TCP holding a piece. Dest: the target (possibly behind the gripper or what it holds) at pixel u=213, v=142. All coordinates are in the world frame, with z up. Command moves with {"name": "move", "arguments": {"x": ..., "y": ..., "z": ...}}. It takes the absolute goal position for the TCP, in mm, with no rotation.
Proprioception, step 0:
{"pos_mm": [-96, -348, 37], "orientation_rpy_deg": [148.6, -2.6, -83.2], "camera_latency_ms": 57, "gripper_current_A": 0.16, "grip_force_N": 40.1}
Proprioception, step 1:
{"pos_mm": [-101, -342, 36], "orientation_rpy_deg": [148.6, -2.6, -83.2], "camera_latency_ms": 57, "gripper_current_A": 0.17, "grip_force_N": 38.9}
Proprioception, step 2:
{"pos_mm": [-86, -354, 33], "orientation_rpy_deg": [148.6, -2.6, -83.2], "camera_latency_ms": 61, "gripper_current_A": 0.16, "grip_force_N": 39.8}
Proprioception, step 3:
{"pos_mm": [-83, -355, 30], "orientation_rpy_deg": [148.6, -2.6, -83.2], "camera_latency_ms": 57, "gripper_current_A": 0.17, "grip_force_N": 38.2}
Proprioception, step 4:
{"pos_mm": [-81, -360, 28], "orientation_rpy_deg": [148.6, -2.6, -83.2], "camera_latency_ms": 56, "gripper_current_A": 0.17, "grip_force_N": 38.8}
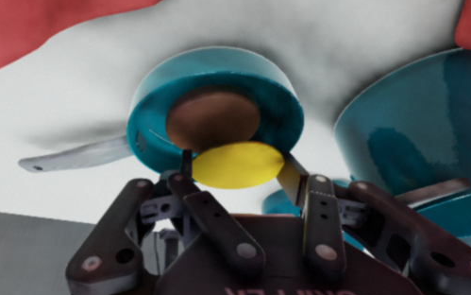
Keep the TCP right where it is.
{"name": "move", "arguments": {"x": -81, "y": -360, "z": 28}}

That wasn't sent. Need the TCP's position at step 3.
[-83, -355, 30]

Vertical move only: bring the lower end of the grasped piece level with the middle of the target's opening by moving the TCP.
{"name": "move", "arguments": {"x": -81, "y": -360, "z": 20}}
